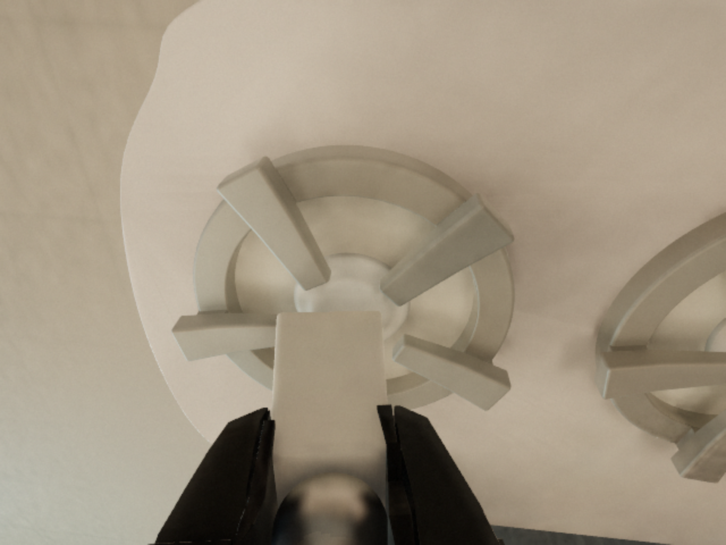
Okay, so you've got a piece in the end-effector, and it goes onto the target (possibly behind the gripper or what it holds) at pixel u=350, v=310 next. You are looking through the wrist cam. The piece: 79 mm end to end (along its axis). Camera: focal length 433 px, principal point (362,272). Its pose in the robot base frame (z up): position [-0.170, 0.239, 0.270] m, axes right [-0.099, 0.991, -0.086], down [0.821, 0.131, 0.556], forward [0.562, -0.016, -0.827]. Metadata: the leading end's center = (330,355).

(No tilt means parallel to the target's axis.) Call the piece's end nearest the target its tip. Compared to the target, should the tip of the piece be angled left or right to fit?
Right.
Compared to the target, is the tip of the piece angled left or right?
Left.
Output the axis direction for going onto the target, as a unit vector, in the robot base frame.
[0.00, 0.00, -1.00]
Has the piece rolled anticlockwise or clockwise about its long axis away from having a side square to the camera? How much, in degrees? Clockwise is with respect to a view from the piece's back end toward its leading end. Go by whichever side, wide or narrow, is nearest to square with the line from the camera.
anticlockwise, 1 degree
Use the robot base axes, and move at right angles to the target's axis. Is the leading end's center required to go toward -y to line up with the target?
no
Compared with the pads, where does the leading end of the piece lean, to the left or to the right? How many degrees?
left, 1 degree
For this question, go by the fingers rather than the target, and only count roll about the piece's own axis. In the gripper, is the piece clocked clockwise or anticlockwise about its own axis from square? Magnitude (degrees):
clockwise, 1 degree
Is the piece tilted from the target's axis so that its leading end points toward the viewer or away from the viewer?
away
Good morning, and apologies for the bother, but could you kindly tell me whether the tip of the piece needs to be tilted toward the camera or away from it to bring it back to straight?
Toward
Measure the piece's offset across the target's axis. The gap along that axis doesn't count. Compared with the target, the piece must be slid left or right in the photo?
Right
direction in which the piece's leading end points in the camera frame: [-0.07, -0.39, 0.92]
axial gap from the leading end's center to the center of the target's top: 26 mm
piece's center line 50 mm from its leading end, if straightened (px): (302,490)
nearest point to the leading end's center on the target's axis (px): (342,356)
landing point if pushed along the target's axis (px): (340,309)
